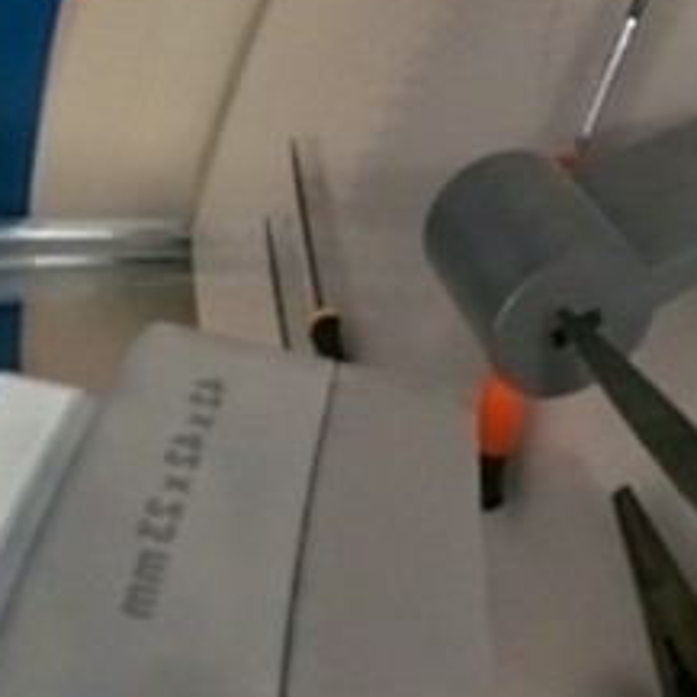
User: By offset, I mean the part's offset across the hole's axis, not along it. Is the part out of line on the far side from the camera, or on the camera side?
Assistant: On the camera side, 9.8 mm.
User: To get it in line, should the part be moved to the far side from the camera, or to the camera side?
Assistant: To the far side from the camera, 9.8 mm.
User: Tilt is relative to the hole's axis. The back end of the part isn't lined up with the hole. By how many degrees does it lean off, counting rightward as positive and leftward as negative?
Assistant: +3°
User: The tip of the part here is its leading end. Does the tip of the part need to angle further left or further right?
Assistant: Further right
